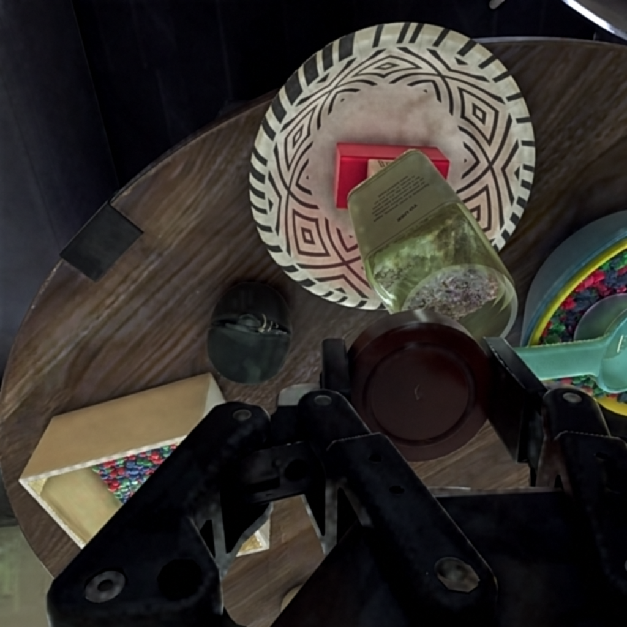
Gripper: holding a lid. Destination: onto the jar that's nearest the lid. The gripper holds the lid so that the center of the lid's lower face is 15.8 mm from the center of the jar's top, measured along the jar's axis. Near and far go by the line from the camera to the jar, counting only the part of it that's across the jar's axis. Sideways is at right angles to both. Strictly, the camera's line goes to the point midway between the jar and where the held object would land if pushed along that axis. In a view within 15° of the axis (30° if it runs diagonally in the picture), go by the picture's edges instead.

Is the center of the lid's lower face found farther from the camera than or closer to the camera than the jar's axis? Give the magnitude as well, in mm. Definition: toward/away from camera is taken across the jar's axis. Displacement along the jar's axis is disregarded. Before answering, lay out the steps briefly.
Leading end at (411, 378), jar at (458, 316)
Gap along the axis ≈ 15.8 mm
Pushed straight on, it lands at (402, 348)
Its miss has a component of 10.5 px farther from the camera
Scale that way ≈ 2.42 px/mm
Offset = 10.5 / 2.42 = 4.3 mm
=> Farther, 4.3 mm
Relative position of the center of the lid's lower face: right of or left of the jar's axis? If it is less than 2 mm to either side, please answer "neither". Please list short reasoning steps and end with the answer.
Leading end at (411, 378), jar at (458, 316)
Gap along the axis ≈ 15.8 mm
Pushed straight on, it lands at (402, 348)
Its miss has a component of 63.8 px left
Scale that way ≈ 3.07 px/mm
Offset = 63.8 / 3.07 = 20.8 mm
=> Left
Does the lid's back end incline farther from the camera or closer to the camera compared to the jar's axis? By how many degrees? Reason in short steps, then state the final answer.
If it were straight, the lid would be seen about 41° from end-on
It's seen about 28° from end-on
Its back end leans 41 - 28 = 13° closer to the camera, so its leading end points farther from the camera
=> Closer, 13°
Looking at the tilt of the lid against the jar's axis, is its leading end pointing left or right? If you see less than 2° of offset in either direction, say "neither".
Left
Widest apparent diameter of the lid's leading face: 144 px
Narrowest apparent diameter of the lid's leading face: 129 px
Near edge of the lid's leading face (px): (383, 316)
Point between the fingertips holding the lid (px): (407, 365)
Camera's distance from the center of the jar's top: 17.9 cm
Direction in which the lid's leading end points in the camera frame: [-0.01, -0.32, 0.95]
